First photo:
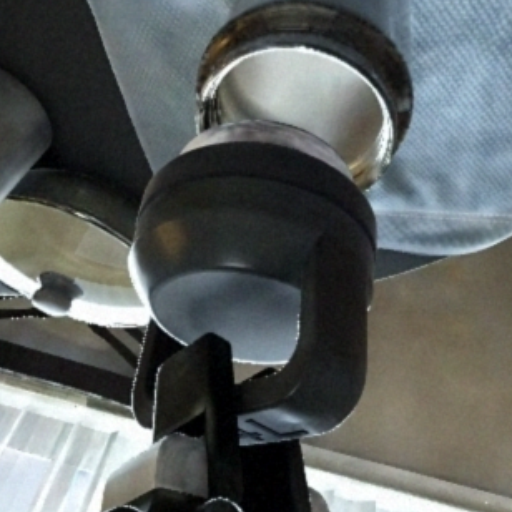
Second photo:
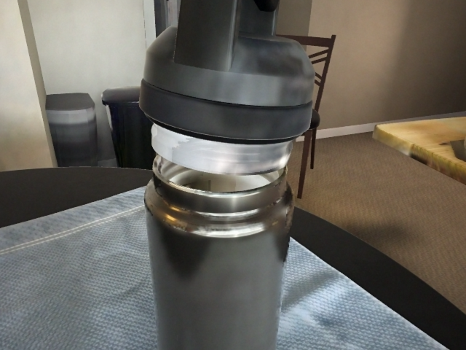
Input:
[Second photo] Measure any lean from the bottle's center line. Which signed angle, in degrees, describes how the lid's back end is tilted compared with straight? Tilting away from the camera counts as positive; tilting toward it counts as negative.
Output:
+2°

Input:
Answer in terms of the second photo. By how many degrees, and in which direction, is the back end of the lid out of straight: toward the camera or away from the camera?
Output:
2°, away from the camera

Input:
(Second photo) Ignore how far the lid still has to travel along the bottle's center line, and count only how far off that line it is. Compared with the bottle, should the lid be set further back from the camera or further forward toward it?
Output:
Further back

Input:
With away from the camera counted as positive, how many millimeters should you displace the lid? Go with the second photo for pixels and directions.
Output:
17 mm

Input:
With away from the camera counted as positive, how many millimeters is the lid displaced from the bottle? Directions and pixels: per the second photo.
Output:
-17 mm

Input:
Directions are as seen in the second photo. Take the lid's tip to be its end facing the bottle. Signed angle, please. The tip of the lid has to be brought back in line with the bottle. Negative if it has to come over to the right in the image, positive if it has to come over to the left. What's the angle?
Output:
-5°
